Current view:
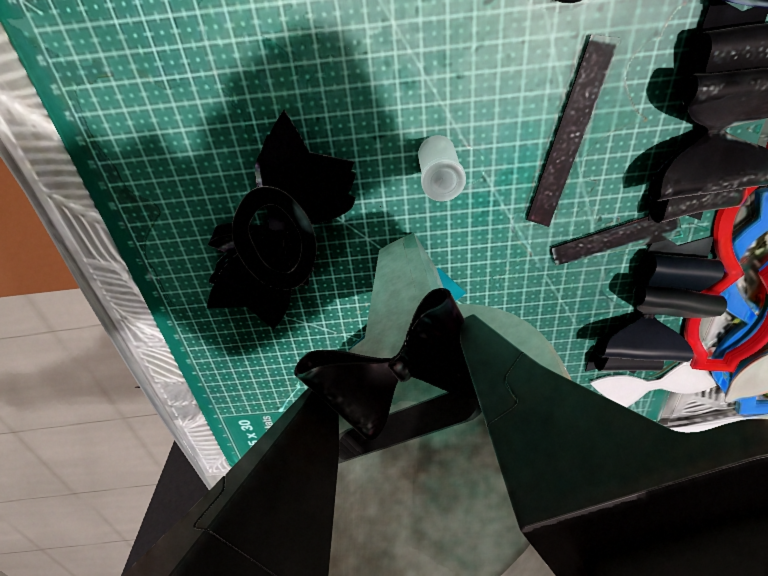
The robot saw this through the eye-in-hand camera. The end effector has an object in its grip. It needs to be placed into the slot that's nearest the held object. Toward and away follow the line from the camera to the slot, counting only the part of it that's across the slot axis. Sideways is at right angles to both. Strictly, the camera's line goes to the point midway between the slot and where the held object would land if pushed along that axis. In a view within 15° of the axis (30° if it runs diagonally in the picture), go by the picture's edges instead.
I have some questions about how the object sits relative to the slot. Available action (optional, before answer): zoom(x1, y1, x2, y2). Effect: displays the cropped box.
zoom(240, 236, 580, 576)
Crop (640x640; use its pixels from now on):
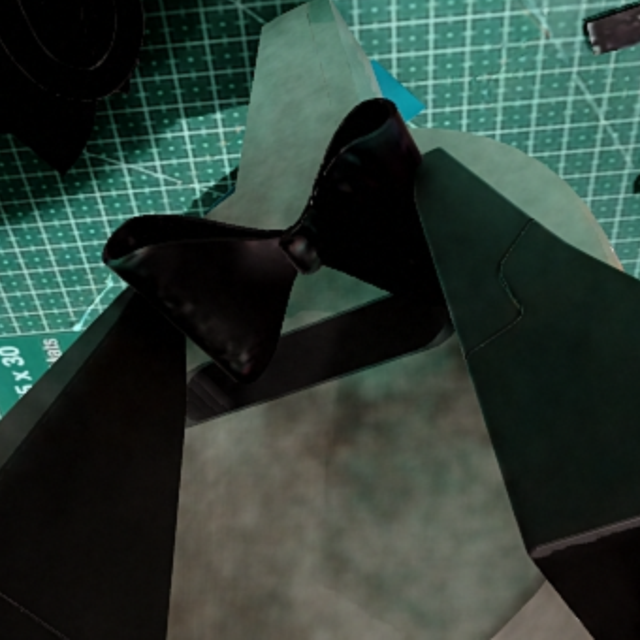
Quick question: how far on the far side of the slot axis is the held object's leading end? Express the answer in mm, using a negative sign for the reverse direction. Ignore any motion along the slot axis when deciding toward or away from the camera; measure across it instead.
-5.0
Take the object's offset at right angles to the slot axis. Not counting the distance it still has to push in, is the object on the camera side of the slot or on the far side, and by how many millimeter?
On the camera side, 5.0 mm.
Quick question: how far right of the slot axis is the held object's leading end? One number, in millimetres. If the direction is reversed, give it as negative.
8.3
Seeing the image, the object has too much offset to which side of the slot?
The right
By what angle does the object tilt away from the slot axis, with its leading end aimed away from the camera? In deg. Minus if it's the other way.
-3
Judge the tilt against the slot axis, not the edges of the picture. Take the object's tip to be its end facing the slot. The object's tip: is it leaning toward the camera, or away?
toward
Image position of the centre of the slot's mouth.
[307, 356]
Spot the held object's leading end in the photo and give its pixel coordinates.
[352, 327]
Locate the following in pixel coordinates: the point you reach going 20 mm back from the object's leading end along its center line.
[288, 245]
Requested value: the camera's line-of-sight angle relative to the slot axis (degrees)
44
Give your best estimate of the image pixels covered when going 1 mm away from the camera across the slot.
4.6
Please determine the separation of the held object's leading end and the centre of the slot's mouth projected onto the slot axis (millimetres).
3.1
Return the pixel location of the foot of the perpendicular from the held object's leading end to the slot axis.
[298, 346]
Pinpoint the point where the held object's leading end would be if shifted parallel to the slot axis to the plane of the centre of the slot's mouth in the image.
[361, 338]
